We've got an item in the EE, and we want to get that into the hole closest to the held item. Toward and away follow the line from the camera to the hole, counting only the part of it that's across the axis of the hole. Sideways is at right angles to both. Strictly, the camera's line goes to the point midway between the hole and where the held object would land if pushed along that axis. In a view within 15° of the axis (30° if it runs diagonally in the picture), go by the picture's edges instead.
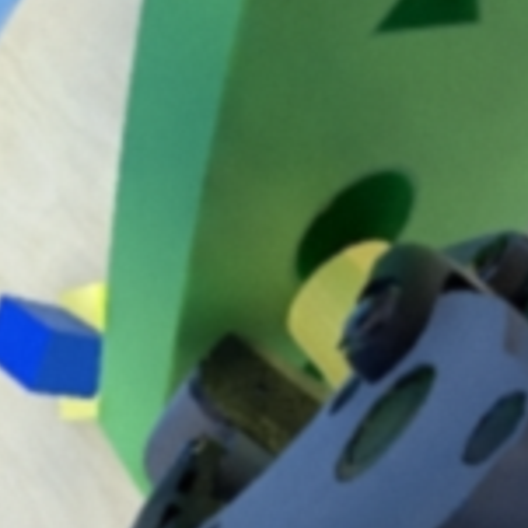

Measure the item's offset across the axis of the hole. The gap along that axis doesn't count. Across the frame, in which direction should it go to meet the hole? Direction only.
right
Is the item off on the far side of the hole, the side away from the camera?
Yes
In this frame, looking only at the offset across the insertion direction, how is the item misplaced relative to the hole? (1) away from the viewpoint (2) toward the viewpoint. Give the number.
1
